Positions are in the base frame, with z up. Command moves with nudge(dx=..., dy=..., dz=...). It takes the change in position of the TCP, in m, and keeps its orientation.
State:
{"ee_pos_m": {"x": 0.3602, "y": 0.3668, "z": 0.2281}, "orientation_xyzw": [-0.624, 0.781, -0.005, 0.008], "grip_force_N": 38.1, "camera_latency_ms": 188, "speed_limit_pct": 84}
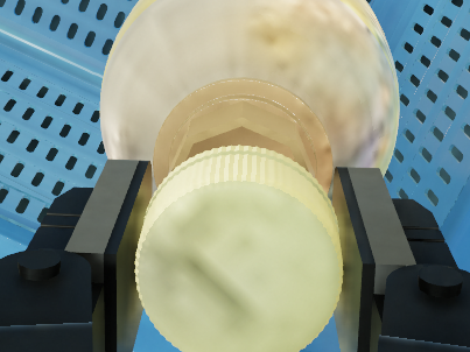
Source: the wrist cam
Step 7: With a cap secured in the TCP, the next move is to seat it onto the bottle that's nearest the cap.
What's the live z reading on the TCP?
0.2281
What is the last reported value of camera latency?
188 ms
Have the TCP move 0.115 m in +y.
nudge(dx=0.0000, dy=0.1150, dz=0.0000)
